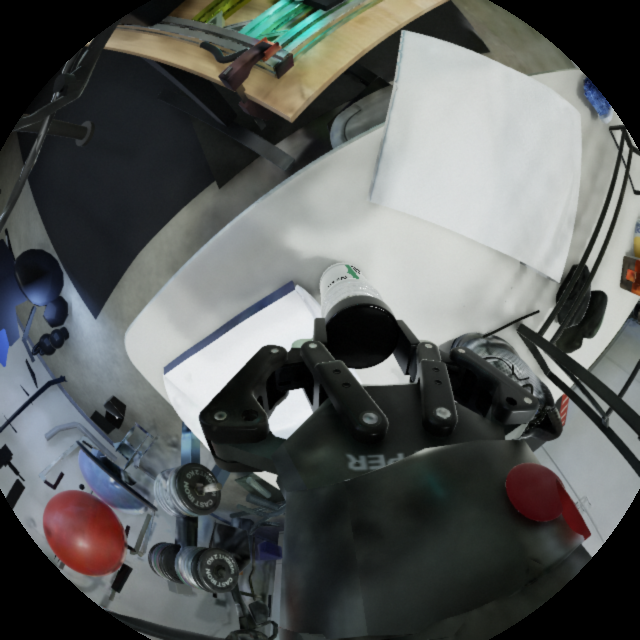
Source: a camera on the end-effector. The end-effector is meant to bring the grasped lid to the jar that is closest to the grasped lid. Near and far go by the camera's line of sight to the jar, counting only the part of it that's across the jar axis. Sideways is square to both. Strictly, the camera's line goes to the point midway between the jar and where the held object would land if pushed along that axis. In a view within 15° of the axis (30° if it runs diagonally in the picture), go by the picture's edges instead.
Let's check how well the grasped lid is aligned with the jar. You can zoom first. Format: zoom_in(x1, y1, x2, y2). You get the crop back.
zoom_in(290, 260, 420, 390)
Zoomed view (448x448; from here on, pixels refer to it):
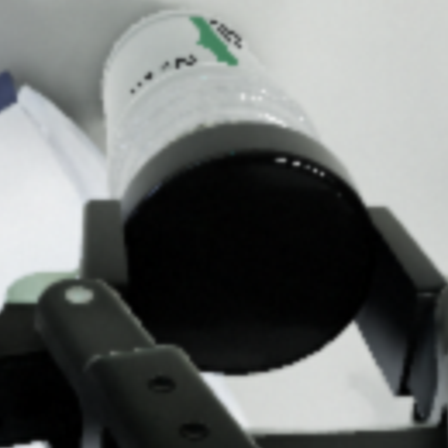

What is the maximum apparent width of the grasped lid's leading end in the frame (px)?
253

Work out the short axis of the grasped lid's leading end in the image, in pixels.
215

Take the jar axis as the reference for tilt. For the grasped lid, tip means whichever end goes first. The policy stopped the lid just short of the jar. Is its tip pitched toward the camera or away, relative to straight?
Its tip is pitched toward the camera.

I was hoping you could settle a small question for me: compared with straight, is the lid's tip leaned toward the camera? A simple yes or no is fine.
Yes

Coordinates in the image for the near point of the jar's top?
(191, 112)

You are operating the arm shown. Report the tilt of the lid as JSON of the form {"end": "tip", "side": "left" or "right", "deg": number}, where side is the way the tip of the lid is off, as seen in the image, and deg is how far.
{"end": "tip", "side": "right", "deg": 4.4}

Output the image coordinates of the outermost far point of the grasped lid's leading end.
(275, 331)

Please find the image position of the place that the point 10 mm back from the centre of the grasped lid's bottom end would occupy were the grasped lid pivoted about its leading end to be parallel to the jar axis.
(248, 259)

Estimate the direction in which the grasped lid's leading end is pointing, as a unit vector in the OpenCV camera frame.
[0.02, -0.49, 0.87]

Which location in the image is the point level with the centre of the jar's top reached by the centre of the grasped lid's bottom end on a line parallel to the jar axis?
(236, 228)

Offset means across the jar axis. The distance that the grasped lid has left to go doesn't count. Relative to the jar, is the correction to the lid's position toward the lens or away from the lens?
Toward the lens

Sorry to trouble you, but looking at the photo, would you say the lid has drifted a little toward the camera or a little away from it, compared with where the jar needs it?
away

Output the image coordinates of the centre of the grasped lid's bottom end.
(239, 237)

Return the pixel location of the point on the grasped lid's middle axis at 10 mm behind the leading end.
(245, 265)

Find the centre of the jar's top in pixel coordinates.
(229, 209)

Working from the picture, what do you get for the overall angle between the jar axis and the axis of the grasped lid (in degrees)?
7.3
